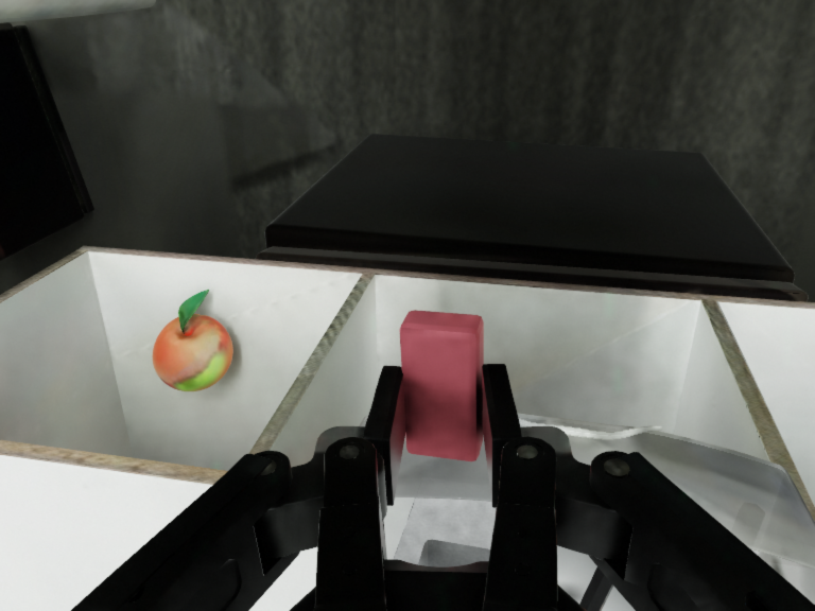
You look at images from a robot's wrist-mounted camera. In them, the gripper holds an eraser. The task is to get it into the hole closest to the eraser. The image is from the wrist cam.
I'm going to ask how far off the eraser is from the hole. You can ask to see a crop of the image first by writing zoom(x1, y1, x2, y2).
zoom(140, 121, 630, 611)
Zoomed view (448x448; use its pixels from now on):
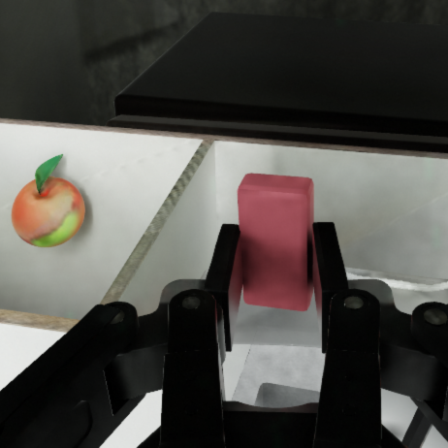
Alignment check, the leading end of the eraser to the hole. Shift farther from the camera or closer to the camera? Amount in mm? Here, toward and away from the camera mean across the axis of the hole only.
Farther, 5 mm
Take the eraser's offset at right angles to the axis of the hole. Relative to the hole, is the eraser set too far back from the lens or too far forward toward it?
Too far forward toward the lens, 5 mm.
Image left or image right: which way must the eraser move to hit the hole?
Image right
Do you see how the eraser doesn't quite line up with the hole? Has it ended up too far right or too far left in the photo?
It's ended up too far left.
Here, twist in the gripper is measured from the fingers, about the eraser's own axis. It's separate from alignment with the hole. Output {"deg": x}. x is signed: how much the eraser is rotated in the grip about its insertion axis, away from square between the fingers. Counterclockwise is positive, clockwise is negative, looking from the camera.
{"deg": -11}
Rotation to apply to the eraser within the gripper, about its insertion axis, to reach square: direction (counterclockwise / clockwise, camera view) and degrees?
counterclockwise, 11°
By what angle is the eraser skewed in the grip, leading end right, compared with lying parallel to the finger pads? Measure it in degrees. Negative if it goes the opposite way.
0
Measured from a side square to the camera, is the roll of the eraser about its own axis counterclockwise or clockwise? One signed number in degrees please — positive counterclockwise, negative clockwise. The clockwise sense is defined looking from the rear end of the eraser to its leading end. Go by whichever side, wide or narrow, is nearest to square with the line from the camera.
-13
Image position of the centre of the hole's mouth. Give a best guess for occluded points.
(288, 400)
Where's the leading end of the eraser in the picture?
(278, 299)
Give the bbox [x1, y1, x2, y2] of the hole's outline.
[252, 381, 323, 421]
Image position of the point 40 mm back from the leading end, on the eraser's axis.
(275, 193)
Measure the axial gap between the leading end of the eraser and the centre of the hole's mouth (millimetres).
51 mm
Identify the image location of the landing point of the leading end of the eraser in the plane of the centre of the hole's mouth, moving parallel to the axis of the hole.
(279, 412)
